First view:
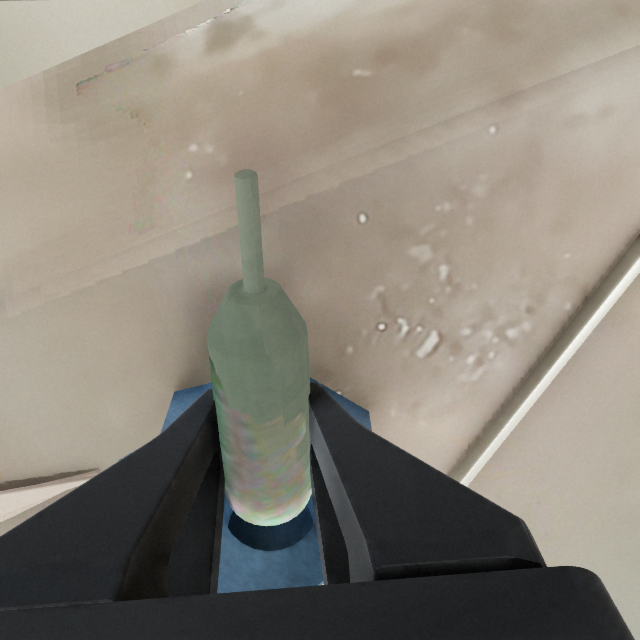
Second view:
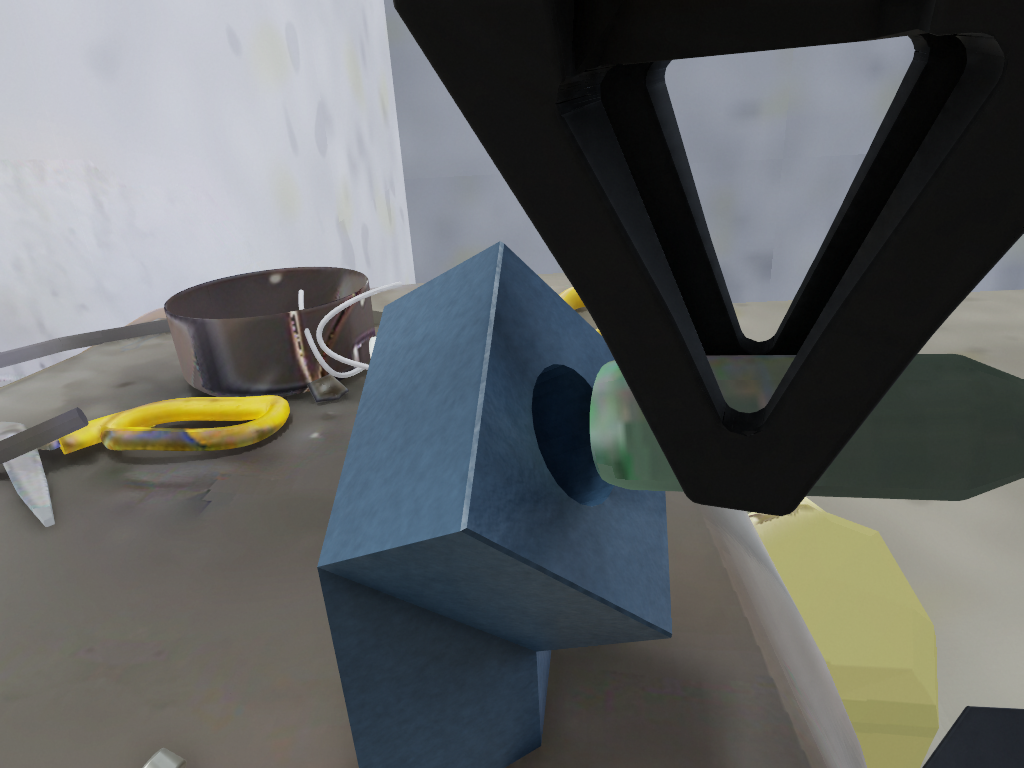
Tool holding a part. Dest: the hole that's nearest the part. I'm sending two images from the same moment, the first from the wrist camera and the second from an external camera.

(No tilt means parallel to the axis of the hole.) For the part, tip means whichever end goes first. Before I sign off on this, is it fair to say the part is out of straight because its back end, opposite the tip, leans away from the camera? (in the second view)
Yes
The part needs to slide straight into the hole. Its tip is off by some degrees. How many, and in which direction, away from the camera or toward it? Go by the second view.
10 degrees, toward the camera.
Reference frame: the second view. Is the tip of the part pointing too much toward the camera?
Yes
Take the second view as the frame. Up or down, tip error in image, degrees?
Up 18°
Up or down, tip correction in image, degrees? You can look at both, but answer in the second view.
Down 18°
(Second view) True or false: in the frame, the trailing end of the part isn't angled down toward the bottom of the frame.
False
